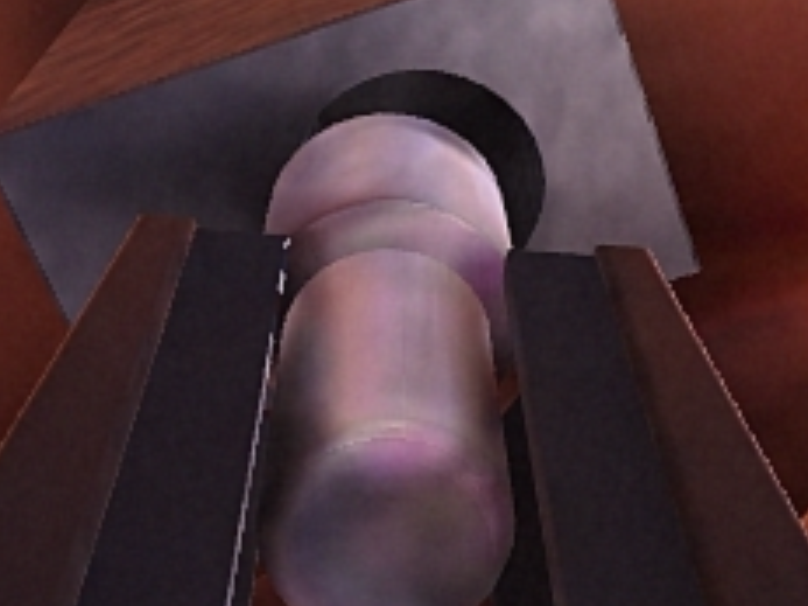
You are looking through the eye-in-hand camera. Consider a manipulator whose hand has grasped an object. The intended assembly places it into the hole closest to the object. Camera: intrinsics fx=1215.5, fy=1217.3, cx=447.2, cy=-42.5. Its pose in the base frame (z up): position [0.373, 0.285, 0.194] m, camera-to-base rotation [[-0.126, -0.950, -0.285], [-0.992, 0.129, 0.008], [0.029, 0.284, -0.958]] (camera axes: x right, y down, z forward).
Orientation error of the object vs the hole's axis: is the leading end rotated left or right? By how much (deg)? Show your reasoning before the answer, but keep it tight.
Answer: Leading end at (386, 218)
30 mm back along its center line: (386, 399)
If it were straight, that would be at (379, 402)
The difference has a component of 6.9 px right
At about 12.57 px/mm, that's 6.9 / 12.57 = 0.5 mm
Its rear end leans asin(0.5 / 30) = 1° that way, so its leading end points left
So: left, 1°

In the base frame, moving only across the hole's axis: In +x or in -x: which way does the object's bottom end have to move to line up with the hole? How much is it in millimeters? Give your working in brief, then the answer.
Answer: Move right ≈ 3.3 mm, along [-0.15, -0.99, 0.00]
Move away from the camera ≈ -0.7 mm, along [-0.99, 0.15, 0.00]
x: 3.3 × -0.15 + -0.7 × -0.99 = 0.2 mm
So: +x, 0.2 mm

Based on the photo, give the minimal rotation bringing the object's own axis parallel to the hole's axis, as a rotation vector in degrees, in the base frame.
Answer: [-1, 0, 0]

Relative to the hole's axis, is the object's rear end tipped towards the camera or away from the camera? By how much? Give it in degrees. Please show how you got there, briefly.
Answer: If it were straight, the object would be seen about 29° from end-on
It's seen about 28° from end-on
Its rear end leans 29 - 28 = 1° towards the camera, so its leading end points away from the camera
So: towards, 1°

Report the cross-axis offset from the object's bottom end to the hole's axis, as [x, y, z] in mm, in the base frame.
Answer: [0.2, -3.4, 0.0]
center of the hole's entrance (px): (418, 188)
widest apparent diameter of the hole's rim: 254 px
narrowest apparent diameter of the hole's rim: 229 px
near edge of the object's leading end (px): (387, 109)
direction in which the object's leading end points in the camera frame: [-0.05, -0.27, 0.96]
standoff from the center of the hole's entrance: 5.4 mm
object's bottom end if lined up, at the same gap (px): (418, 212)
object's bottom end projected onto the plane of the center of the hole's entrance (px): (387, 193)
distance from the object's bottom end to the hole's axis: 3.4 mm
